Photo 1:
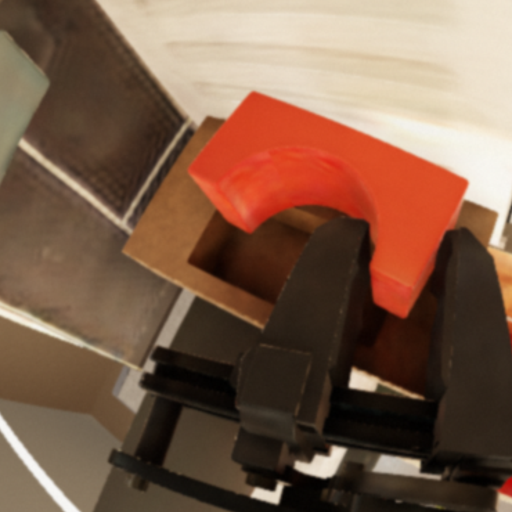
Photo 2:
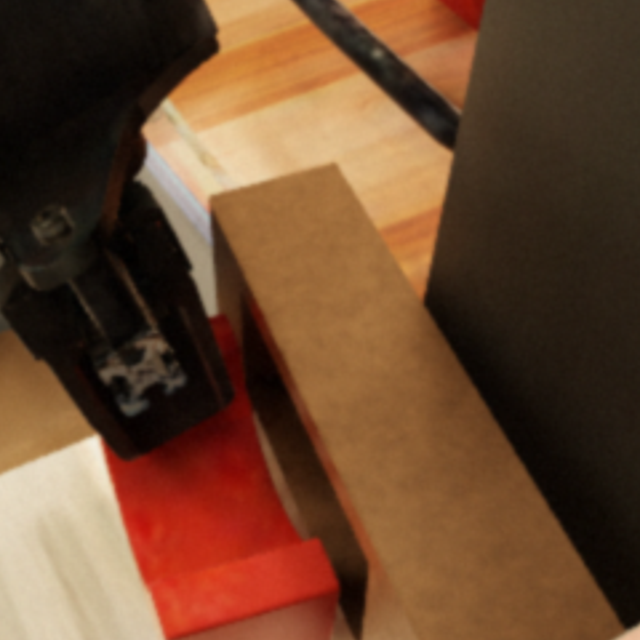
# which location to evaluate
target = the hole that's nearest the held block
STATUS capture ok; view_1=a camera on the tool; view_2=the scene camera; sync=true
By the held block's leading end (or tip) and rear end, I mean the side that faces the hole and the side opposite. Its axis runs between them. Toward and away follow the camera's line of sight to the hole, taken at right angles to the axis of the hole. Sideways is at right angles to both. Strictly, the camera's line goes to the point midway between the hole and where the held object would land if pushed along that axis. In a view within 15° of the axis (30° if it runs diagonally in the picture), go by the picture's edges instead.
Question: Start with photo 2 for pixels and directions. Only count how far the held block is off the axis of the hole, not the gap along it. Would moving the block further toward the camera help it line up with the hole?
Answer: Yes
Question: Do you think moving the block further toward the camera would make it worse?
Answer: No
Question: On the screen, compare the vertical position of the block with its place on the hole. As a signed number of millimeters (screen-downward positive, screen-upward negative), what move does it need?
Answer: -1 mm
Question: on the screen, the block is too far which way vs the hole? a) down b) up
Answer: a
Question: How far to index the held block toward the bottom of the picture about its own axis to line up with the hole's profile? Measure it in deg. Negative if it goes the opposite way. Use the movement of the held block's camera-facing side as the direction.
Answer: -6
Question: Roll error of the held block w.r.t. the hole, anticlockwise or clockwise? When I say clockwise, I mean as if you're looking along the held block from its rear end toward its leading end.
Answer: clockwise
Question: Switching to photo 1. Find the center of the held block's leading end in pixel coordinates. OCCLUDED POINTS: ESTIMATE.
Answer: x=334, y=226
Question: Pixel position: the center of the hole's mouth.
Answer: x=293, y=258
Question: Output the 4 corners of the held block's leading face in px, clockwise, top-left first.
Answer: x=277, y=150, x=452, y=233, x=404, y=320, x=226, y=220
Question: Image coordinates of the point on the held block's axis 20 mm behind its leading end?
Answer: x=325, y=192
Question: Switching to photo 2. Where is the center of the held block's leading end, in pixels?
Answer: x=277, y=475
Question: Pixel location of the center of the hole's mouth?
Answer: x=297, y=462
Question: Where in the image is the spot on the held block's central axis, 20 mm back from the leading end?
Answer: x=175, y=505
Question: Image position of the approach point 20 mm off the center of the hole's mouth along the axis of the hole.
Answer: x=188, y=492
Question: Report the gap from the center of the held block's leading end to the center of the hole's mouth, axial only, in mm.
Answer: 1
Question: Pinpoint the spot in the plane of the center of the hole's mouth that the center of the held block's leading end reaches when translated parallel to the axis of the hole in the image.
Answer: x=284, y=473
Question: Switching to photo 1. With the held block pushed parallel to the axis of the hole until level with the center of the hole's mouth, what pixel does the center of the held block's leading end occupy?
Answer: x=335, y=228
